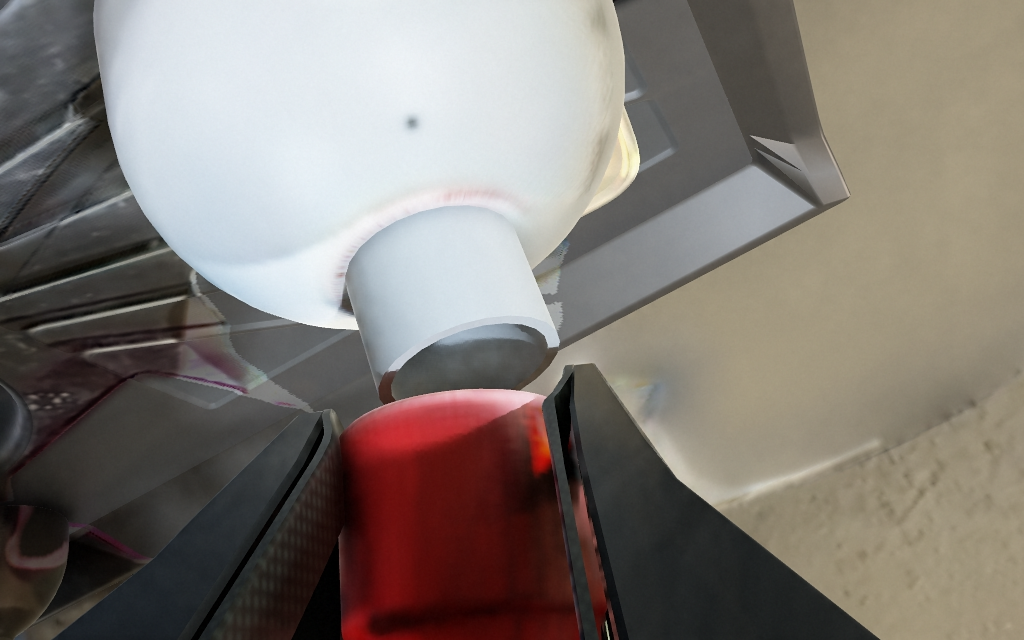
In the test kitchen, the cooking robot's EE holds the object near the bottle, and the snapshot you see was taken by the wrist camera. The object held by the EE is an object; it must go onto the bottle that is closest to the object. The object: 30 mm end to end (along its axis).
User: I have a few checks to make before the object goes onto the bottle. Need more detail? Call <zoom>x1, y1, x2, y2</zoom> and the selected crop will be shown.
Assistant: <zoom>210, 90, 760, 640</zoom>
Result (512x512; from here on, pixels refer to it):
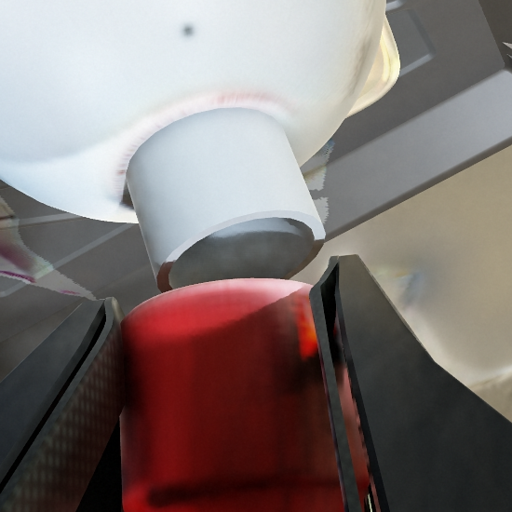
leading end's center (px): (232, 316)
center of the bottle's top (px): (242, 260)
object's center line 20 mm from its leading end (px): (247, 482)
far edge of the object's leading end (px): (246, 349)
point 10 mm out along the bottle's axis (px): (266, 329)
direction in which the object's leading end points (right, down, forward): [-0.11, -0.90, 0.43]
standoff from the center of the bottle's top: 7 mm
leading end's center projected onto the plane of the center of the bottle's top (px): (216, 267)
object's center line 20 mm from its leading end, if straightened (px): (284, 470)
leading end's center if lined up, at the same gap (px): (259, 309)
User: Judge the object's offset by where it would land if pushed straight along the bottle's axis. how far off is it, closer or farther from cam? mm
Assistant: closer, 1 mm
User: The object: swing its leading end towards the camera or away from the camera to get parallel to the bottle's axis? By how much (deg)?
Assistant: away, 4°
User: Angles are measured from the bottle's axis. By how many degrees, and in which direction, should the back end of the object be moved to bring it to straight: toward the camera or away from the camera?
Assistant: 4°, toward the camera
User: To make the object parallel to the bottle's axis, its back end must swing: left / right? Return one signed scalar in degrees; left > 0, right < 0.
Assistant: -13
